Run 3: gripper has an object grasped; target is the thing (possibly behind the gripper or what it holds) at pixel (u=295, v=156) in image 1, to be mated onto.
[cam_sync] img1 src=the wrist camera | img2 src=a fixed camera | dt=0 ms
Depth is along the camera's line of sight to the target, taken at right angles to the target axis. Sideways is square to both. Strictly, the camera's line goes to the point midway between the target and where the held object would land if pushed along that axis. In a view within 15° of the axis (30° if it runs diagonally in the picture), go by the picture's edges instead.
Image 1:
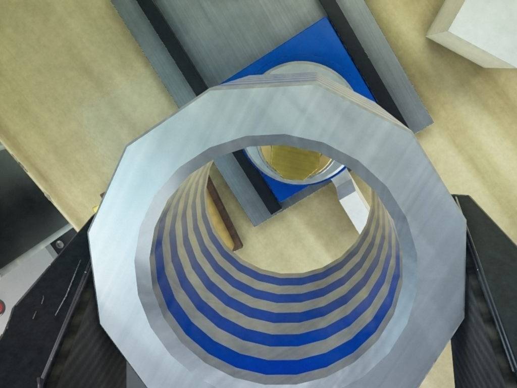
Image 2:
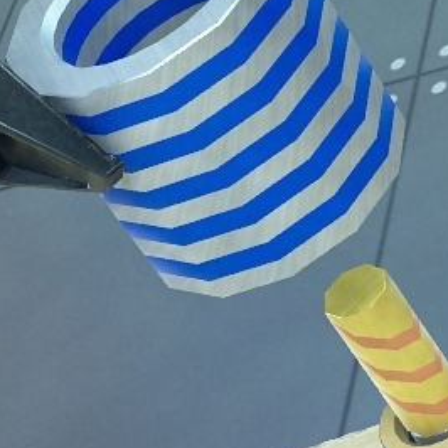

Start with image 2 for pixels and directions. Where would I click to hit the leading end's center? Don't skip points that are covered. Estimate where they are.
[276, 188]
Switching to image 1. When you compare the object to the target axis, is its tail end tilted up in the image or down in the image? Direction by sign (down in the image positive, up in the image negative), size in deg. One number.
1
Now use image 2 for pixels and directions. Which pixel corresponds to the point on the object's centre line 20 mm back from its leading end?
[215, 100]
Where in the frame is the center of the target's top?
[353, 290]
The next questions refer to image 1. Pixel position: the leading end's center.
[288, 193]
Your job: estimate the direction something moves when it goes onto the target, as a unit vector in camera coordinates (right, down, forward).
[0.08, -0.21, 0.97]
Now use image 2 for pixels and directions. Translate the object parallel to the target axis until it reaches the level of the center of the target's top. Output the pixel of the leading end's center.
[341, 282]
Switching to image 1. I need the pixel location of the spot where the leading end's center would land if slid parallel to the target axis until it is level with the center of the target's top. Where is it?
[291, 172]
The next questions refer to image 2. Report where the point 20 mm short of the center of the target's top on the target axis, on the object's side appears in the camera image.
[297, 208]
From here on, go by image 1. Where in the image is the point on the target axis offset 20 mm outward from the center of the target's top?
[293, 171]
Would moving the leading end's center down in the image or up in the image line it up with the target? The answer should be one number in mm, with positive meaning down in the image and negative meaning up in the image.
-3.8
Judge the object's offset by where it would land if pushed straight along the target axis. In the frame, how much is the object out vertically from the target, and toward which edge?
3.8 mm, toward the bottom edge
